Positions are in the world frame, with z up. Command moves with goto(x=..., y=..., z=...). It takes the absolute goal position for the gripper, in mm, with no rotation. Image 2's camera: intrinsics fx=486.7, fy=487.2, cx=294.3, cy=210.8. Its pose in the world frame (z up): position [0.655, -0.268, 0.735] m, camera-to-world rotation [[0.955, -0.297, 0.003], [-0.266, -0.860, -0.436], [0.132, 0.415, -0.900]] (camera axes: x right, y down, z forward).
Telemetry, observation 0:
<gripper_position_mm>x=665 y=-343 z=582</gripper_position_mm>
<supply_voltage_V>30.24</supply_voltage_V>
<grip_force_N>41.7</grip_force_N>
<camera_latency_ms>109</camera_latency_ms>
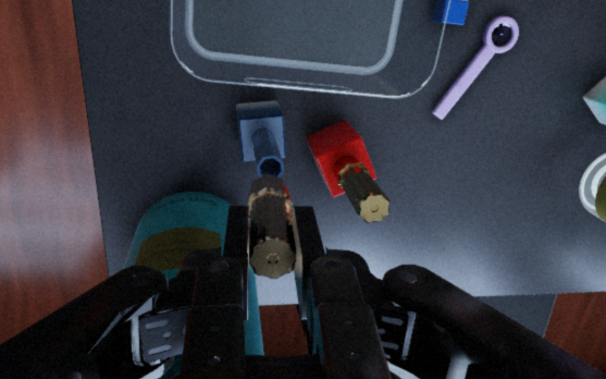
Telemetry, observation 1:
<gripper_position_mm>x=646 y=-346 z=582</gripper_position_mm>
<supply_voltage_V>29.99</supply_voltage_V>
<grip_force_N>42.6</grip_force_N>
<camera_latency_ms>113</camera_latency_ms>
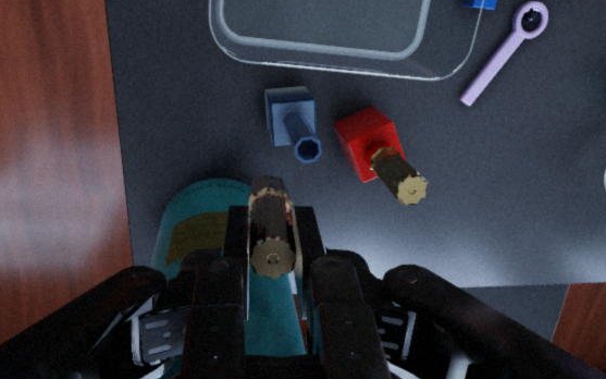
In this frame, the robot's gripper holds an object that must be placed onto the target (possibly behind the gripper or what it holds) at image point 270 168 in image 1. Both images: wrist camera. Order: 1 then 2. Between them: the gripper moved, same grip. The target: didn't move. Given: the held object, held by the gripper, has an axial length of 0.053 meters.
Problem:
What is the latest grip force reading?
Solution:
42.6 N

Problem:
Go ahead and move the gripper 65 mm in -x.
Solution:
goto(x=581, y=-346, z=582)
